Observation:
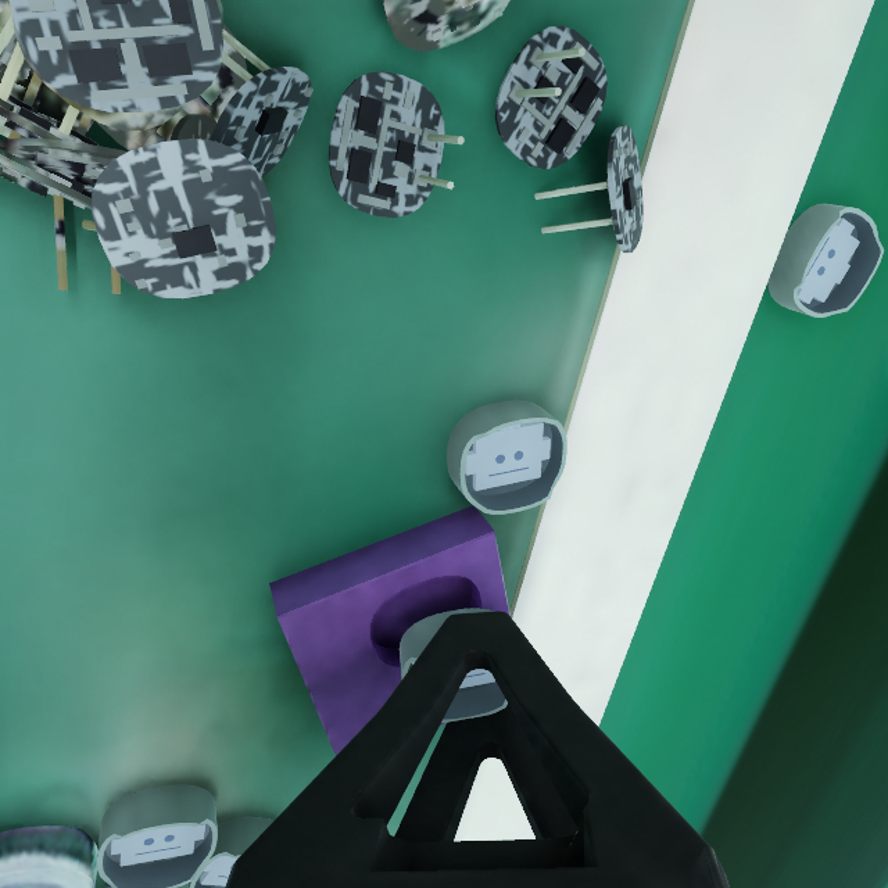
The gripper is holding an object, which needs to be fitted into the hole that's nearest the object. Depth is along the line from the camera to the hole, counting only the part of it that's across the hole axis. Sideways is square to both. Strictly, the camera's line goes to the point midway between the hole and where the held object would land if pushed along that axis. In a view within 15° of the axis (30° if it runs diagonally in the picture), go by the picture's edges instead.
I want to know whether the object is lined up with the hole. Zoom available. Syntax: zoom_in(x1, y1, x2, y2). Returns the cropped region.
zoom_in(300, 520, 560, 780)
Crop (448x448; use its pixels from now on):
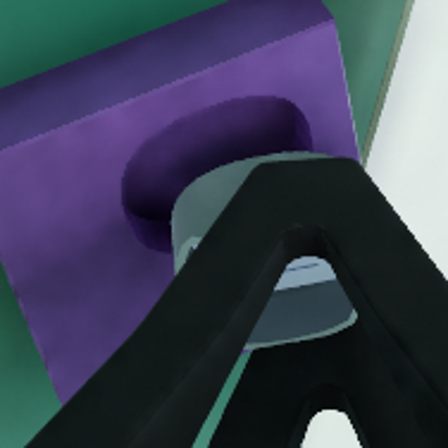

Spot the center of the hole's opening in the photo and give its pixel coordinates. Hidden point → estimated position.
[220, 176]

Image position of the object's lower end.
[270, 218]

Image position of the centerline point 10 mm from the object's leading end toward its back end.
[280, 271]

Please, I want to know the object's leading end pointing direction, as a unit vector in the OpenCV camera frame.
[-0.12, -0.47, 0.87]

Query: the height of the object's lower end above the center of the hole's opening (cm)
0.60 cm

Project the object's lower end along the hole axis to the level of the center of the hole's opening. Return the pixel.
[255, 191]

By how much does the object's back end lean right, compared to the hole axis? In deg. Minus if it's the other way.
-14

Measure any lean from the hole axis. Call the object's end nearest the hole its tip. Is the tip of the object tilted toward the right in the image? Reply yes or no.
yes

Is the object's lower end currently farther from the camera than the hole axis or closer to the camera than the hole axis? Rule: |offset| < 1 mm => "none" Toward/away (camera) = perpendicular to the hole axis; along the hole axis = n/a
Farther

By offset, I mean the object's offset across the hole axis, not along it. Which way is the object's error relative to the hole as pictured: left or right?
Right
